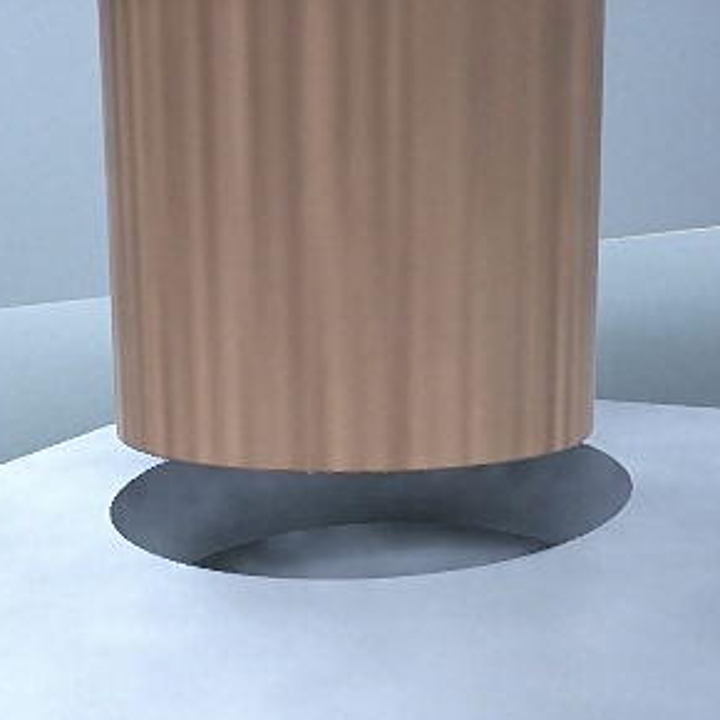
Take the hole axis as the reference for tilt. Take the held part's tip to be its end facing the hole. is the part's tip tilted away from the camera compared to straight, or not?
no

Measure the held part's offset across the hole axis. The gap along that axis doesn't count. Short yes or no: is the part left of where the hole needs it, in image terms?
Yes

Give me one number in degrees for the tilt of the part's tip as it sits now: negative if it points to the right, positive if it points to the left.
+2.8°

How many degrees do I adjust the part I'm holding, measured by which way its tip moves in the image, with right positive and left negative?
2.8°
